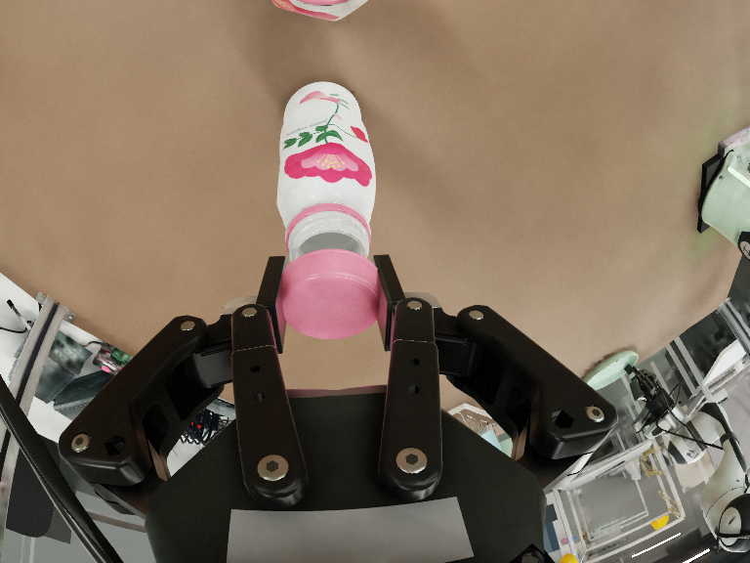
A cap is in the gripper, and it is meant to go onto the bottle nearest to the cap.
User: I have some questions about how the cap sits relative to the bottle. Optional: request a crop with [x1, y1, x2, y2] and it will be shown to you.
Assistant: [240, 160, 410, 330]
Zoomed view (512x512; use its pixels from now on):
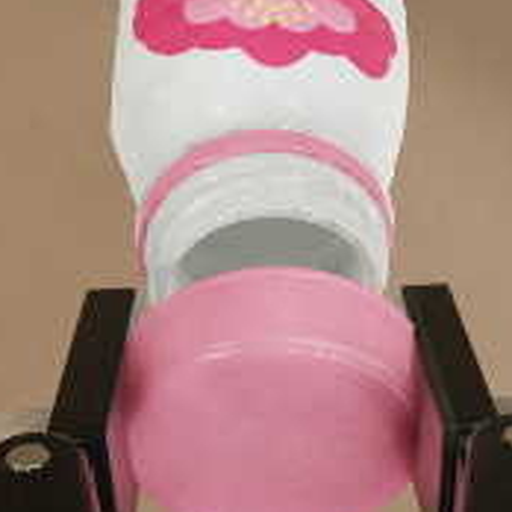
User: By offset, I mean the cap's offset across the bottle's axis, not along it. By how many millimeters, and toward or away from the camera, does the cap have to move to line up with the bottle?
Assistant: 5.0 mm away from the camera.
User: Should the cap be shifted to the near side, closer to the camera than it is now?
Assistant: No
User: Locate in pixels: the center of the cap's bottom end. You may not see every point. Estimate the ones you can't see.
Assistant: [273, 384]
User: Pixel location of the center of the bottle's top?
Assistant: [269, 298]
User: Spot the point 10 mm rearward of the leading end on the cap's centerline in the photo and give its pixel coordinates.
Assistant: [275, 441]
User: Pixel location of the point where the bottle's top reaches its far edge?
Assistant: [274, 378]
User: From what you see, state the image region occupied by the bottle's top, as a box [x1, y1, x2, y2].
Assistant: [154, 205, 383, 378]
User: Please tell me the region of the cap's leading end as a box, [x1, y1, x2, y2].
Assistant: [118, 265, 427, 480]
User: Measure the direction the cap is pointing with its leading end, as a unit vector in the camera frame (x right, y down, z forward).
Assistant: [-0.12, -0.71, 0.69]
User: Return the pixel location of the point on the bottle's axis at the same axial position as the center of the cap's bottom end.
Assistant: [277, 409]
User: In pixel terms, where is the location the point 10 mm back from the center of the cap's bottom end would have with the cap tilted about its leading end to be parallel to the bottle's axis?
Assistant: [277, 441]
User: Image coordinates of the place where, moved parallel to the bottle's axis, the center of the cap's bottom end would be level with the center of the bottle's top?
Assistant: [265, 273]
